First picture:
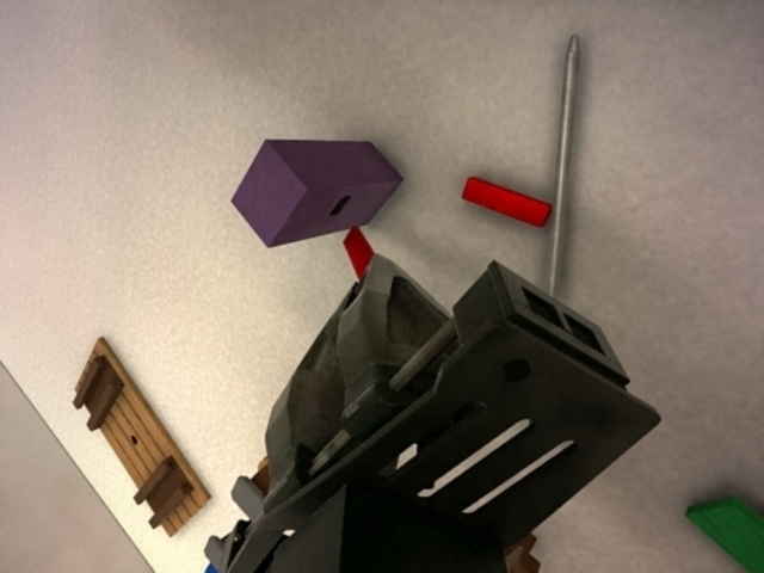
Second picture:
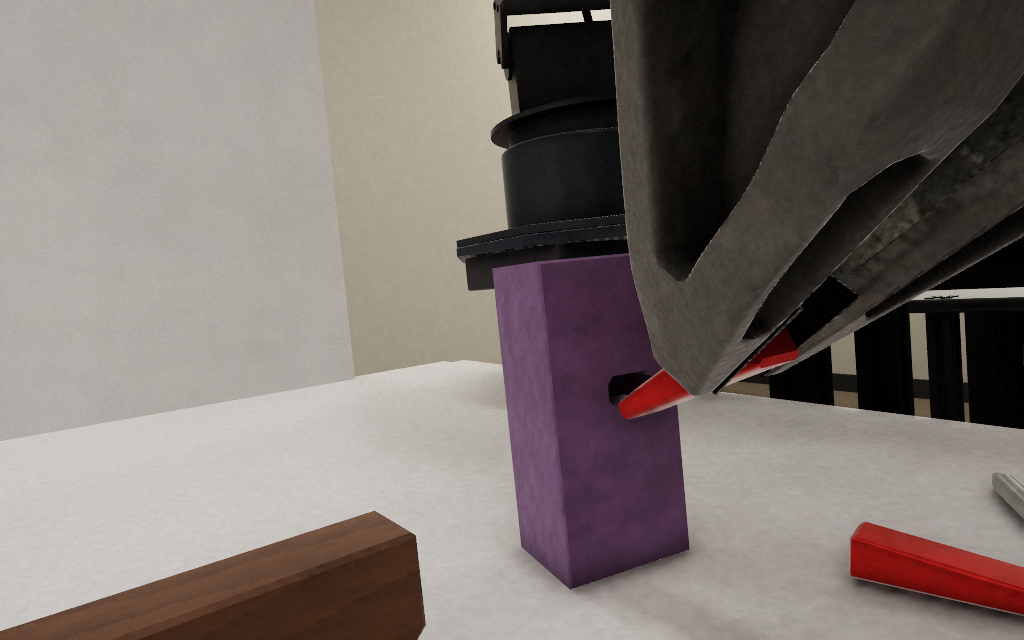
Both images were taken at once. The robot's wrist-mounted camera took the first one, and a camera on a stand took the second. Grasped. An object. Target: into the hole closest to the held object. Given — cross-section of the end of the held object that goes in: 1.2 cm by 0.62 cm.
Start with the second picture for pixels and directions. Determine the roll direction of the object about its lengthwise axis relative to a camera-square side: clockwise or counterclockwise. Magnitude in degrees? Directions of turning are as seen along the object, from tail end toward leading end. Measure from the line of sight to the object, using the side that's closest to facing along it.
Clockwise, 11°

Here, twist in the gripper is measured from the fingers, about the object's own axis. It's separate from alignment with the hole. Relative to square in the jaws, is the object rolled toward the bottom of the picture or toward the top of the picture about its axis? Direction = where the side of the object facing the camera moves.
Down

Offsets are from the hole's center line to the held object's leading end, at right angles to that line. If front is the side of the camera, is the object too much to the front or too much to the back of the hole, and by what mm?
Too much to the front, 6.1 mm.

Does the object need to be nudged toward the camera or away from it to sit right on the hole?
Away from it

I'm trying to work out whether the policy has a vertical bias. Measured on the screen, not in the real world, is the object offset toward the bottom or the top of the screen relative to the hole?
Bottom

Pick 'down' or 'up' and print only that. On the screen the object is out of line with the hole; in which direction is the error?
down

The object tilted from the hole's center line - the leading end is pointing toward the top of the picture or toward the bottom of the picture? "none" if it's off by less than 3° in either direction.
Down

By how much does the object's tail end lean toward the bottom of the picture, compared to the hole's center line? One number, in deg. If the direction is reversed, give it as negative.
-26

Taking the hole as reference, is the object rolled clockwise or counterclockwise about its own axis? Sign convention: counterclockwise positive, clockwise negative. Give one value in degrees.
+2

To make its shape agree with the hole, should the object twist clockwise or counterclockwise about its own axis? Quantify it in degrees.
Clockwise, 2°
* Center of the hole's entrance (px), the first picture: x=340, y=205
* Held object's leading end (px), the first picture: x=349, y=233
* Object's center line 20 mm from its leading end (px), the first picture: x=365, y=262
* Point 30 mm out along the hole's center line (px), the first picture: x=379, y=251
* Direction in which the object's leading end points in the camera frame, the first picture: [-0.39, -0.72, 0.57]
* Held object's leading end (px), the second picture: x=636, y=407
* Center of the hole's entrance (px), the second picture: x=631, y=388
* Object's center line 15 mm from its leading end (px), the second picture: x=676, y=385
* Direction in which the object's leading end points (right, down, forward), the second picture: [-0.39, 0.42, 0.82]
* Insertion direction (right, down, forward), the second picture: [-0.40, -0.02, 0.92]
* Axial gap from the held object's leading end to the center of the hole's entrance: 12.2 mm
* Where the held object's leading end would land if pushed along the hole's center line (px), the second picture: x=608, y=400
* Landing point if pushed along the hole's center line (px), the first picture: x=334, y=215

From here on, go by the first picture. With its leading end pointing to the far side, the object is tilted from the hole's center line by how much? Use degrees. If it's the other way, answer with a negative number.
+25
